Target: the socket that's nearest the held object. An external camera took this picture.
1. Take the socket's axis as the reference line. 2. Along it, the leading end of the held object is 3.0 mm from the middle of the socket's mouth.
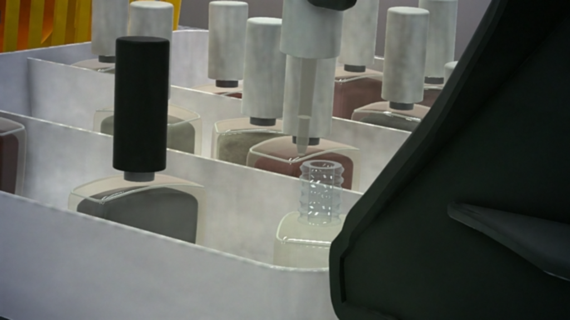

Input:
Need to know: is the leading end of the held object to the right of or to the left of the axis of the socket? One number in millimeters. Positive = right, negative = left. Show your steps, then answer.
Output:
Lower end at (301, 154), socket at (322, 164)
Gap along the axis ≈ 3.0 mm
Pushed straight in, it lands at (300, 165)
Its miss has a component of 21.3 px left
Scale that way ≈ 3.86 px/mm
Offset = 21.3 / 3.86 = 5.5 mm
=> -5.5
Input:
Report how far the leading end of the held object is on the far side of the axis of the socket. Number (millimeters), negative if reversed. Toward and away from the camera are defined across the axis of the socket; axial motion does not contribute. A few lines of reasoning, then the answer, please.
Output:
Lower end at (301, 154), socket at (322, 164)
Gap along the axis ≈ 3.0 mm
Pushed straight in, it lands at (300, 165)
Its miss has a component of 2.3 px to the near side
Scale that way ≈ 0.88 px/mm
Offset = 2.3 / 0.88 = 2.6 mm
=> -2.6
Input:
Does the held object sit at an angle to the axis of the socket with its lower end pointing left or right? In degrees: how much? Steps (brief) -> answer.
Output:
Lower end at (301, 154)
30 mm back along its center line: (310, 40)
If it were straight, that would be at (306, 39)
The difference has a component of 4.2 px right
At about 3.95 px/mm, that's 4.2 / 3.95 = 1.1 mm
Its upper end leans asin(1.1 / 30) = 2° that way, so its lower end points left
=> left, 2°
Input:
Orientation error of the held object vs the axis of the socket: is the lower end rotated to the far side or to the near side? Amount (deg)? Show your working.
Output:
If it were straight, the held object would be seen about 77° from end-on
It's seen about 74° from end-on
Its upper end leans 77 - 74 = 3° to the near side, so its lower end points to the far side
=> far side, 3°
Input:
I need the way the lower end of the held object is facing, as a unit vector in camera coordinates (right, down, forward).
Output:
[-0.08, 0.96, 0.28]
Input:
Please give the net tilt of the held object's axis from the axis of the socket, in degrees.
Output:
4°
